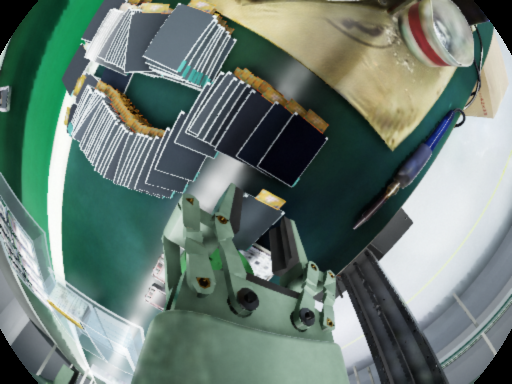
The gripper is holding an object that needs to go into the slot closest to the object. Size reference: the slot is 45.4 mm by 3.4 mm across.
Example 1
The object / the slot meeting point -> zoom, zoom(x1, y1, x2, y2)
zoom(180, 170, 340, 330)
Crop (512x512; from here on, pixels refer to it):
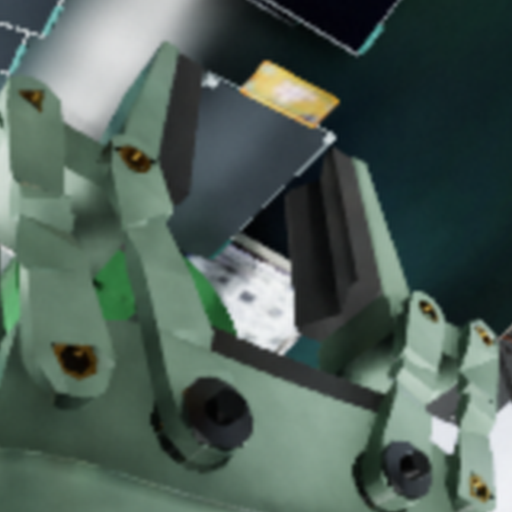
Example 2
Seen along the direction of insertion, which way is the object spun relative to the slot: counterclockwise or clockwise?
It's spun counterclockwise.
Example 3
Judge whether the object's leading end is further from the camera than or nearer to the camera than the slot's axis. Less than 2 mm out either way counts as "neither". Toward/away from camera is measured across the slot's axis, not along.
Further
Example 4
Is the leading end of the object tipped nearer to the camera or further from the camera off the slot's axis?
Further
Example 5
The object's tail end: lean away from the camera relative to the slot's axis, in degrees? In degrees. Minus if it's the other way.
-6
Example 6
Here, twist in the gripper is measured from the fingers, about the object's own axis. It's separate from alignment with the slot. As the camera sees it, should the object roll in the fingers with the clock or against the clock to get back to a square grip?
with the clock
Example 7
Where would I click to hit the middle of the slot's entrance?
(137, 307)
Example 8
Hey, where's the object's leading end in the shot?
(154, 241)
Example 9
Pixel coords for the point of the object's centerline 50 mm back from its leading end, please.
(251, 135)
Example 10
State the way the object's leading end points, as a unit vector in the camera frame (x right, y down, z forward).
[-0.59, 0.70, 0.40]
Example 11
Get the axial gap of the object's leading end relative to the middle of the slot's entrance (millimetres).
6 mm
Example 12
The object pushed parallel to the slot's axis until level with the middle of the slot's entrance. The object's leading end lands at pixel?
(143, 254)
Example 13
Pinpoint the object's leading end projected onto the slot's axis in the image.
(148, 294)
